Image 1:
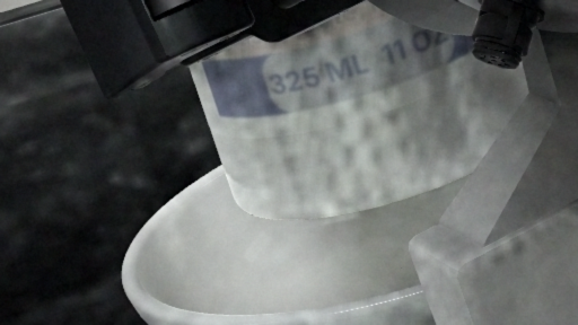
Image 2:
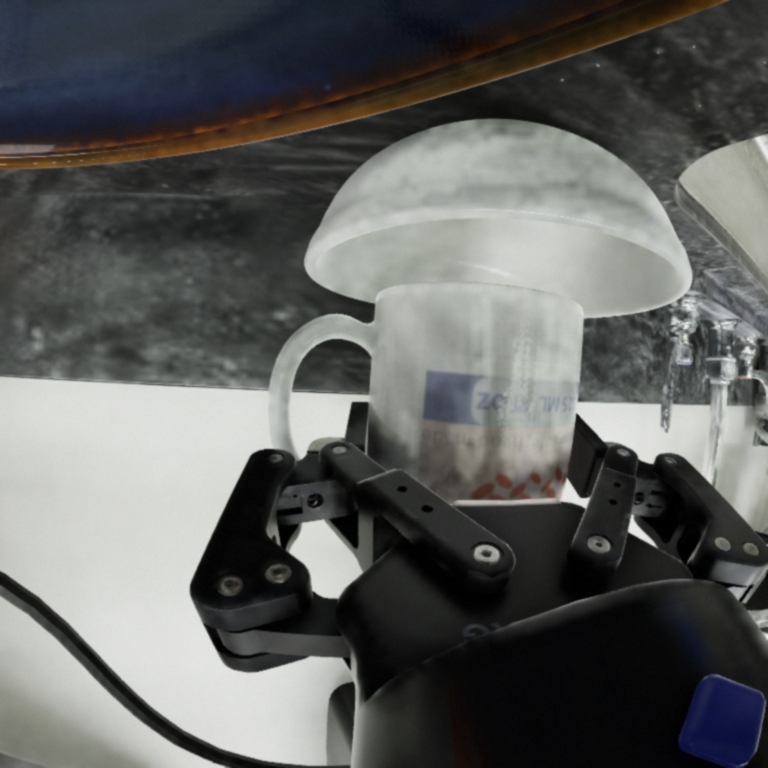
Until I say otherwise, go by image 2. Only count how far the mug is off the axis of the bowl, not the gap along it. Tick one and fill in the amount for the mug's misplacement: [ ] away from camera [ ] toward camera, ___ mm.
Away from camera, 7.7 mm
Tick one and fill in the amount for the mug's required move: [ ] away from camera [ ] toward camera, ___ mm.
Toward camera, 7.7 mm
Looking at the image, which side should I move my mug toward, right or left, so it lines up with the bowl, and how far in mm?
Right, 7.0 mm
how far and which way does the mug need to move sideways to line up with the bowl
7.0 mm right
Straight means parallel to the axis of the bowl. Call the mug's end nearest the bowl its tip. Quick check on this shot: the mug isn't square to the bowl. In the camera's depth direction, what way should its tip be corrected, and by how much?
Away from the camera, 2°
